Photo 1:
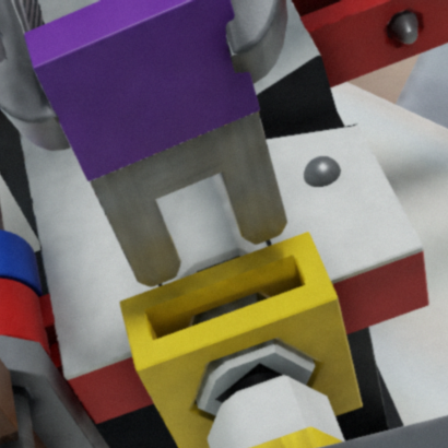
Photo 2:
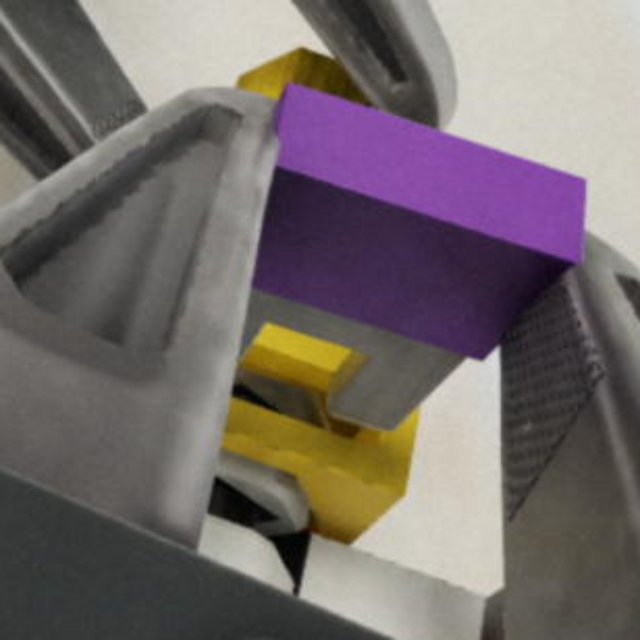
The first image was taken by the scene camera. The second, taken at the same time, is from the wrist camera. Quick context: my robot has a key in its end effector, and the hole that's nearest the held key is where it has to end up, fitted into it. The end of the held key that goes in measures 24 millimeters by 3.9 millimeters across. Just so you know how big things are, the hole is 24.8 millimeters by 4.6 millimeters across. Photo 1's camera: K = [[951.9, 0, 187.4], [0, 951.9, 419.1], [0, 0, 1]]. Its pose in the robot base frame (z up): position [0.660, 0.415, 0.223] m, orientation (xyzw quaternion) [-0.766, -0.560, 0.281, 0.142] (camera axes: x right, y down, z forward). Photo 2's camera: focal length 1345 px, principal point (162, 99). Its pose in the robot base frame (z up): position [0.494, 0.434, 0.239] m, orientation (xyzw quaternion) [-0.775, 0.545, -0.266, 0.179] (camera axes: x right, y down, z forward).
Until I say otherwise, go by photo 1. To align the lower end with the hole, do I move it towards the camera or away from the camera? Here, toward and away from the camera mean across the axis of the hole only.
towards
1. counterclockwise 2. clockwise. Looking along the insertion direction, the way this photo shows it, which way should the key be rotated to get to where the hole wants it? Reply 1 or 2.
2
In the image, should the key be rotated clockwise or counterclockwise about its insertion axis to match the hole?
clockwise
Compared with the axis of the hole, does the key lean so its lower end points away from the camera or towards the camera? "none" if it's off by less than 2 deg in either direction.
none
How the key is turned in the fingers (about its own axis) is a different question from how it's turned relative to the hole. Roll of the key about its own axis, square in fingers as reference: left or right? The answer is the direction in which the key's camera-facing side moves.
right
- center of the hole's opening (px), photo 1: (223, 297)
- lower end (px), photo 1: (214, 257)
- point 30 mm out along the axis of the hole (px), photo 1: (166, 149)
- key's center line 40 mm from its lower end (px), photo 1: (128, 28)
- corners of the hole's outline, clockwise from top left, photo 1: (144, 310), (293, 255), (305, 284), (151, 340)
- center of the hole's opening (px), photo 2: (272, 379)
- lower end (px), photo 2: (271, 389)
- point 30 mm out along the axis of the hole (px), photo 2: (371, 240)
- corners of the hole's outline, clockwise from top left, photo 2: (168, 313), (389, 393), (379, 448), (151, 366)
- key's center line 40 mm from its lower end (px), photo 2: (420, 187)
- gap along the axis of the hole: 5.0 mm
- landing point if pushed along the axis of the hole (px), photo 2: (257, 408)
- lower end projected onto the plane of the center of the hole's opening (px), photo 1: (222, 279)
